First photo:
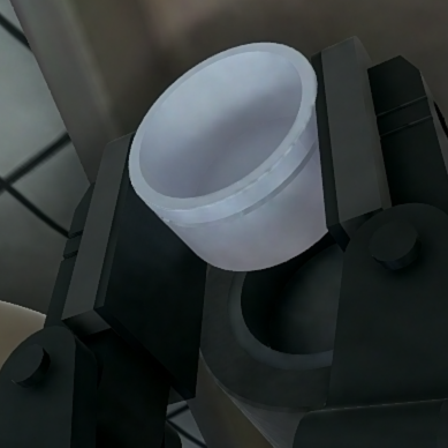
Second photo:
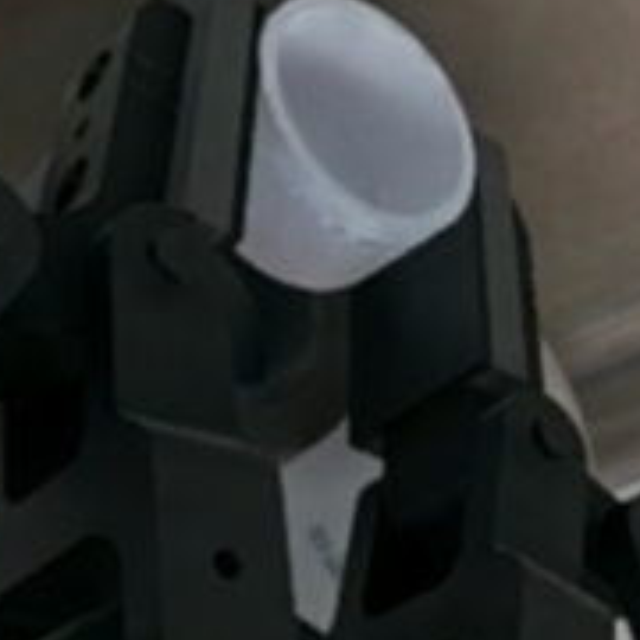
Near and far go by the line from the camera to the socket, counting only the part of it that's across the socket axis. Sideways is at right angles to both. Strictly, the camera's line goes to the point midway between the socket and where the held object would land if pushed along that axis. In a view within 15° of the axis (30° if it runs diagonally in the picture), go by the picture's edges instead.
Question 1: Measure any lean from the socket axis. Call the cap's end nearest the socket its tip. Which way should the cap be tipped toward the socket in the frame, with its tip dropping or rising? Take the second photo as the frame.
dropping
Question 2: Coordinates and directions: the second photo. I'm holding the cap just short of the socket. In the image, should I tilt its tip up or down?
Down
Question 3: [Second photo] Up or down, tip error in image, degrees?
Up 4°
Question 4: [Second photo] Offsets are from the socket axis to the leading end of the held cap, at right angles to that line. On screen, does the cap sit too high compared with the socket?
Yes
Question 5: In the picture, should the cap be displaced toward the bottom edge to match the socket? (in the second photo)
Yes
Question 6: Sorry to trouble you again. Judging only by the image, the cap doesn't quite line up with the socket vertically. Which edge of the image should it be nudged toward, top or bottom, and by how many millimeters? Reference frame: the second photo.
Bottom, 2.8 mm
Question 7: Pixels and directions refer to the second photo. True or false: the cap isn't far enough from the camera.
False
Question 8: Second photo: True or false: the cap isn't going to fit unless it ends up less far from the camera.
True
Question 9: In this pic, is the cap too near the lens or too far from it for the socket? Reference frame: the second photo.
Too far
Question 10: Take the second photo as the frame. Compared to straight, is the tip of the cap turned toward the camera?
No
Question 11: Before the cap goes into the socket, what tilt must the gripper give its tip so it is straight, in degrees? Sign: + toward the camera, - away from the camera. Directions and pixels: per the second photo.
+6°
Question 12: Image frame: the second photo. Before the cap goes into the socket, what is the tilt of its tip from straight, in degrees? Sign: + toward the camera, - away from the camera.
-6°
